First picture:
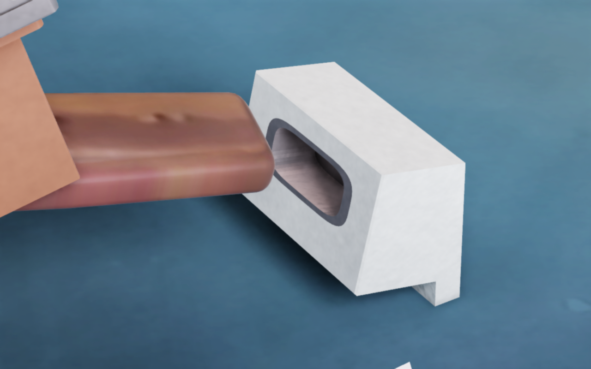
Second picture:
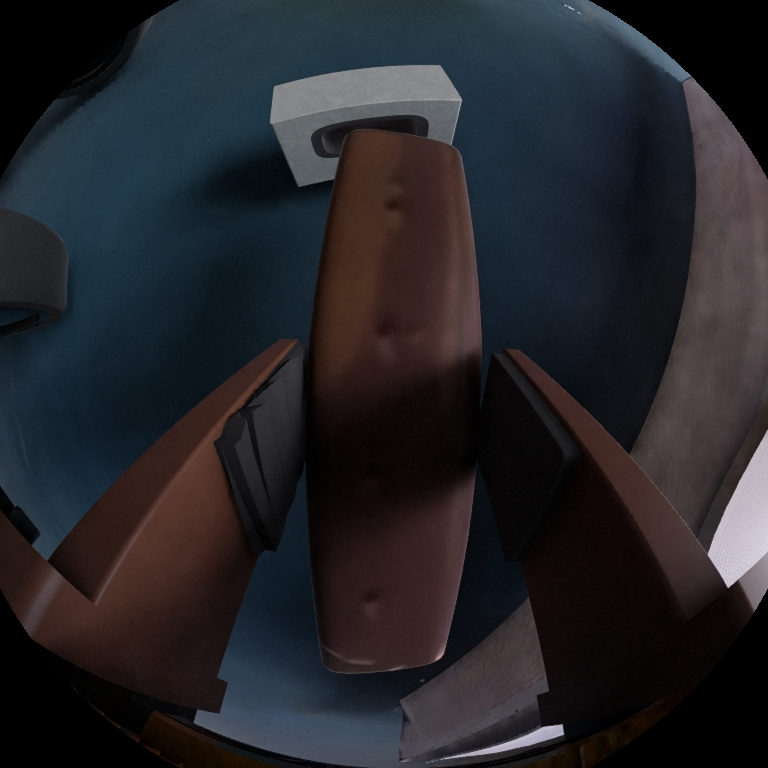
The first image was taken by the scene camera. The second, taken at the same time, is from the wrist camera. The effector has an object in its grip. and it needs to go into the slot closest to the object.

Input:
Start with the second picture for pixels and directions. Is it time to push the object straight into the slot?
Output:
No. Tilt the object's rear end 12 deg right, pivoting on its leading end. Twist it 11 deg counterclockwise, as seen from its rear end. Shift the object 0.0097 m left and 0.0159 m farther from the camera. Then push it straight in.
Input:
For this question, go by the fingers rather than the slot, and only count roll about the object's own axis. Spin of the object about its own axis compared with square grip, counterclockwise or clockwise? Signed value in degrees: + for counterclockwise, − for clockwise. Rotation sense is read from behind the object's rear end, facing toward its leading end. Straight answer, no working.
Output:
-12
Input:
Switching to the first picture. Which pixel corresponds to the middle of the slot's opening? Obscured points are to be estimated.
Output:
(306, 171)
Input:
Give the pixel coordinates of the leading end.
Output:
(258, 141)
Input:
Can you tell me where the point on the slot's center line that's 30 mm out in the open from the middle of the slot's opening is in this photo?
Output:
(224, 183)
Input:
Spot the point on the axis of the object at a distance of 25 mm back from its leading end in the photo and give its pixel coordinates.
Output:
(178, 144)
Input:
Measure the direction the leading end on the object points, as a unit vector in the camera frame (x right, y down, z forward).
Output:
[0.91, -0.05, 0.41]
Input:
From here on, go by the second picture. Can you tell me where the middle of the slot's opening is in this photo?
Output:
(370, 135)
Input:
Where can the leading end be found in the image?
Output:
(402, 143)
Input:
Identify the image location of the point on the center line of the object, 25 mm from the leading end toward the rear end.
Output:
(401, 204)
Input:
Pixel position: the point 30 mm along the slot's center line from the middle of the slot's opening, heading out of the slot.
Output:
(382, 187)
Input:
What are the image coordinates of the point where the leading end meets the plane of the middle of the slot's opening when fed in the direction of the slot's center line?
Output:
(387, 101)
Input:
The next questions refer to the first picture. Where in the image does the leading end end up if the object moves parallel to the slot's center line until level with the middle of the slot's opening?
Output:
(330, 131)
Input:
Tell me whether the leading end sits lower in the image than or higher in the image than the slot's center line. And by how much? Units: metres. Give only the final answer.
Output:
0.0110 m higher
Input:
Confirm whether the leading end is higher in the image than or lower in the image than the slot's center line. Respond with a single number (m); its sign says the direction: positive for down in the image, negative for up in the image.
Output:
-0.0110
